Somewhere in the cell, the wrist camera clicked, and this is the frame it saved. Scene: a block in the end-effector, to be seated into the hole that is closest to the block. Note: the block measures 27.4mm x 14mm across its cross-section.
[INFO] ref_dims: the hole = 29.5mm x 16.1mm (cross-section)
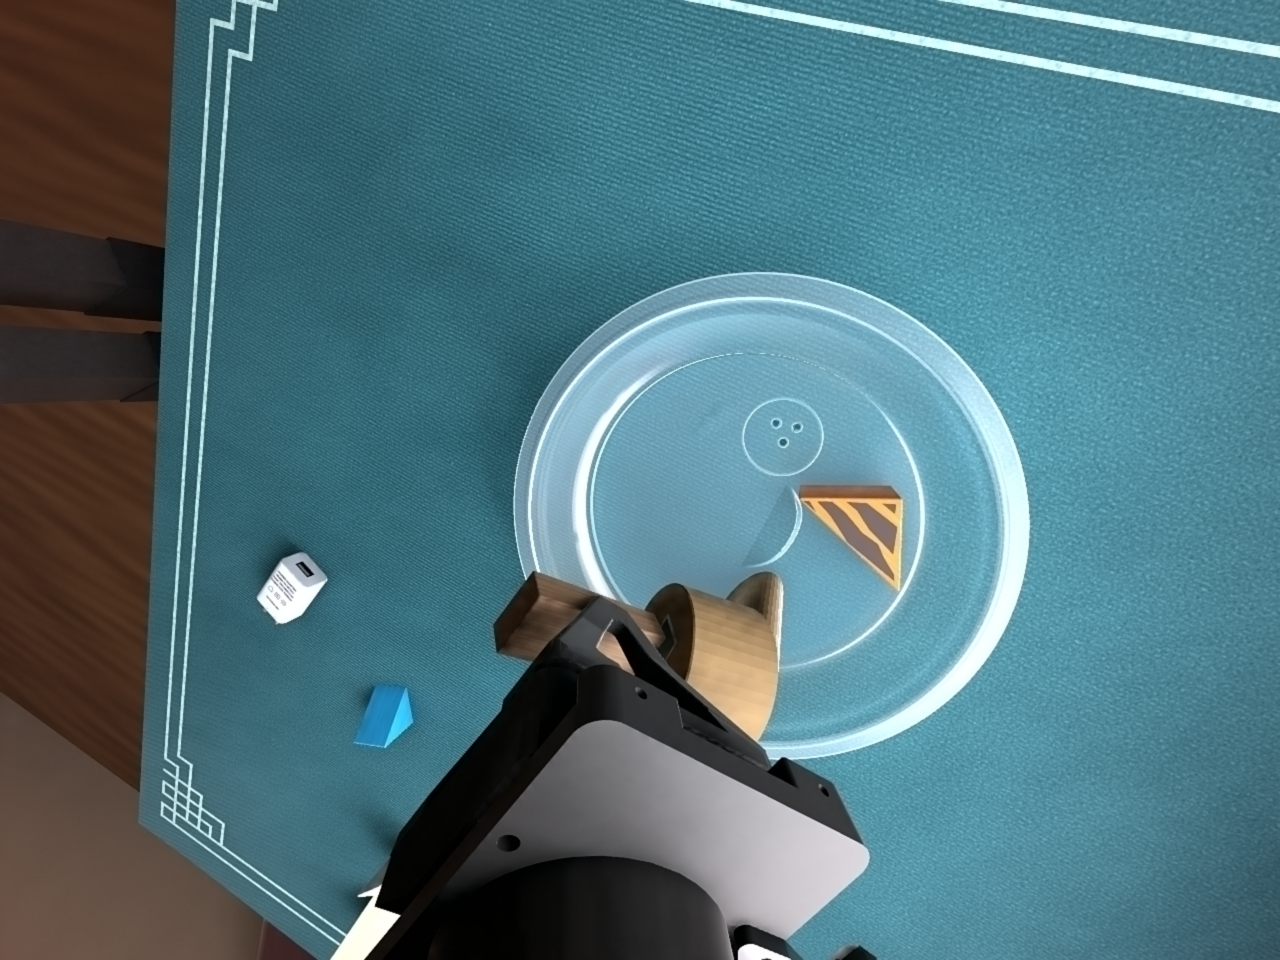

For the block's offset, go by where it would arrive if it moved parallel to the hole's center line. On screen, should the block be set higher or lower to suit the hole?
lower

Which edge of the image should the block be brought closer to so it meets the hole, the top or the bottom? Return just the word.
bottom

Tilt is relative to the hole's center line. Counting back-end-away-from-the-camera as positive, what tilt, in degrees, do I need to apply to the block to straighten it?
18 degrees

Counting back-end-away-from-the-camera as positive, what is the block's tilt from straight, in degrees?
-18 degrees

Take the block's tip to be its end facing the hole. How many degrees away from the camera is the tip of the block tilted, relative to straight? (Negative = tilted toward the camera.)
18°
